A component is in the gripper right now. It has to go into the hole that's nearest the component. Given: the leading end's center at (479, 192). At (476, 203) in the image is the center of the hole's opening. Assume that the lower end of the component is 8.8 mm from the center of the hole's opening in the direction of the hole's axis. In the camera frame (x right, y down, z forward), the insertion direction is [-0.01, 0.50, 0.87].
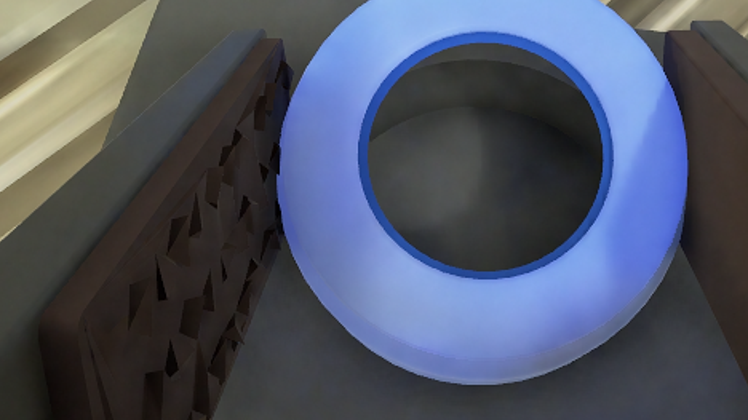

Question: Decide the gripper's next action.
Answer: Swing the component's rear end 15° away from the viewer, pivoting on its leading end. Shift the component 2.7 mm away from the viewer. Then guide it straight in.

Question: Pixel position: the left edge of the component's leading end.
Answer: (294, 182)

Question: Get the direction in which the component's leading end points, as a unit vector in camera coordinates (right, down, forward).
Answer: [-0.02, 0.26, 0.97]

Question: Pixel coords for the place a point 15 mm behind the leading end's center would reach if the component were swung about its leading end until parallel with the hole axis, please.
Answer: (483, 129)

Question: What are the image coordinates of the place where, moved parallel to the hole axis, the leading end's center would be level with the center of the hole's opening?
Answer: (478, 222)

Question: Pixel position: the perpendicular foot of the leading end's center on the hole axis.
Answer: (478, 172)
